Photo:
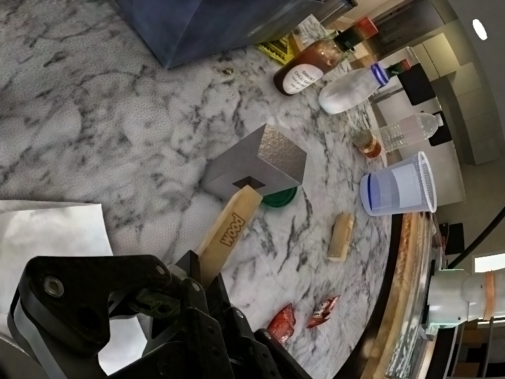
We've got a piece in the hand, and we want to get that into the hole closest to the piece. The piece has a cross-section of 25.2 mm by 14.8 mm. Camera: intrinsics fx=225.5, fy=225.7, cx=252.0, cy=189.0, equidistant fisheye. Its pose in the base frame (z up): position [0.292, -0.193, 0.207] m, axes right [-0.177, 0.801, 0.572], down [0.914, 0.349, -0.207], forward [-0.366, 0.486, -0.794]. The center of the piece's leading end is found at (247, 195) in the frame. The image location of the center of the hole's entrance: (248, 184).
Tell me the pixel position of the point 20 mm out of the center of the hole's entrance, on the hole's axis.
(241, 206)

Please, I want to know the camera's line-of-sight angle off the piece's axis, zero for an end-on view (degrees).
60

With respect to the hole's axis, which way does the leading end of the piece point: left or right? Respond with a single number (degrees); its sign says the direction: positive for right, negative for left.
14

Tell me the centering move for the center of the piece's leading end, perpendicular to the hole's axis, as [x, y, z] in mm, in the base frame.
[0.5, 5.3, -14.2]

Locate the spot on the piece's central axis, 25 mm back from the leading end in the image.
(231, 222)

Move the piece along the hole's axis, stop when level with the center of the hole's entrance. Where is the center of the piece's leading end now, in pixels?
(253, 177)

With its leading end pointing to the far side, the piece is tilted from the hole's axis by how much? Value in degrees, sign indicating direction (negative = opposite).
9

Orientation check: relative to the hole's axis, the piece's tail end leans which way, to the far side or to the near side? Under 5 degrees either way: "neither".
near side

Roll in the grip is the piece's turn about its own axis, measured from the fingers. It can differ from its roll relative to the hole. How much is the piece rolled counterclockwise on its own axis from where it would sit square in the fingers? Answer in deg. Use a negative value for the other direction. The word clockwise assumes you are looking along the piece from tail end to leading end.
10

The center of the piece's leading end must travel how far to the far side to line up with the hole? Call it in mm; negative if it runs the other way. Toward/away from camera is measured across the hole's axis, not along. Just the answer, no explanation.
15.0

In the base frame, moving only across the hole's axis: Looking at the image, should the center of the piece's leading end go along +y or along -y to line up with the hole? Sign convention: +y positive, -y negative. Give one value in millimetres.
5.3

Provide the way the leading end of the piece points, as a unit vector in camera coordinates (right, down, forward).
[0.45, -0.72, 0.53]

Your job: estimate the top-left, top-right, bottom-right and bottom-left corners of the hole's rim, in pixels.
(231, 183), (249, 175), (266, 185), (247, 192)

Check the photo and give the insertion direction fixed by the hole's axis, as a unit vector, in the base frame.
[-1.00, 0.09, 0.00]

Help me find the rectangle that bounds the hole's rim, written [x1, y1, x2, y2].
[231, 175, 266, 192]

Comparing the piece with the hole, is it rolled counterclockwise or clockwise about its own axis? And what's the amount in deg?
9 degrees counterclockwise

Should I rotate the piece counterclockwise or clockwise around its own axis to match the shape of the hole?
clockwise

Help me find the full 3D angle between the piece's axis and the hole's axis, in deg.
17
